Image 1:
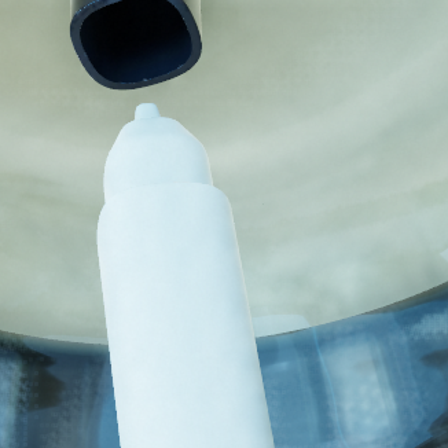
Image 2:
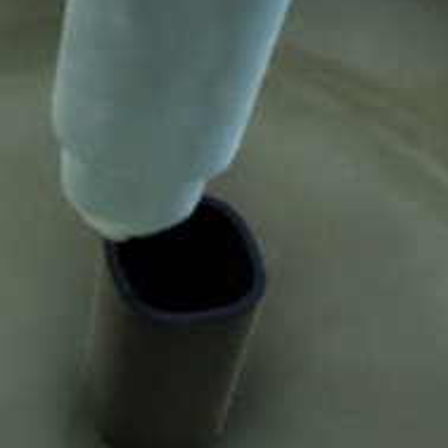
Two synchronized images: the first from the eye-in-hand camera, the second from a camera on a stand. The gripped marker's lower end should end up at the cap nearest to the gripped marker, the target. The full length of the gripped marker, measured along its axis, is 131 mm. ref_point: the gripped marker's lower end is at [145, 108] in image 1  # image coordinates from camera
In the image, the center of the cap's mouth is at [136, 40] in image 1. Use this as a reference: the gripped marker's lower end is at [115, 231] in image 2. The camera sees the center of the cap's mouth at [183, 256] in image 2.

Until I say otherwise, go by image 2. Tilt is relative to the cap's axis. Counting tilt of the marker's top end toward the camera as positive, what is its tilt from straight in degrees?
4.4°
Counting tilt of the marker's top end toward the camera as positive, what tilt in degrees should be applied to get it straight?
-4.4°
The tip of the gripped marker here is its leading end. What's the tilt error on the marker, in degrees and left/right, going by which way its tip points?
2.9° left
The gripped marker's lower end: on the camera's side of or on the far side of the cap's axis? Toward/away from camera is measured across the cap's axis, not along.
camera's side
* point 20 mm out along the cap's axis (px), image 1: [137, 139]
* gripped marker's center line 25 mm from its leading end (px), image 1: [163, 230]
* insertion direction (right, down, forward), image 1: [0.05, -0.81, 0.59]
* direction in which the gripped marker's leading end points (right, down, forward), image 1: [-0.03, -0.78, 0.62]
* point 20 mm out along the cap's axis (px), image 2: [207, 149]
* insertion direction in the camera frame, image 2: [0.03, 0.66, 0.75]
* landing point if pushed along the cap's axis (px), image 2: [112, 258]
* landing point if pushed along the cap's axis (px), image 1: [145, 83]
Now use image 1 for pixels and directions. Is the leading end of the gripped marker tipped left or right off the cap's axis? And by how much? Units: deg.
4.8° left
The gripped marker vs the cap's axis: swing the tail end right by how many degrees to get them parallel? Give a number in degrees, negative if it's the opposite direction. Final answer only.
-4.8
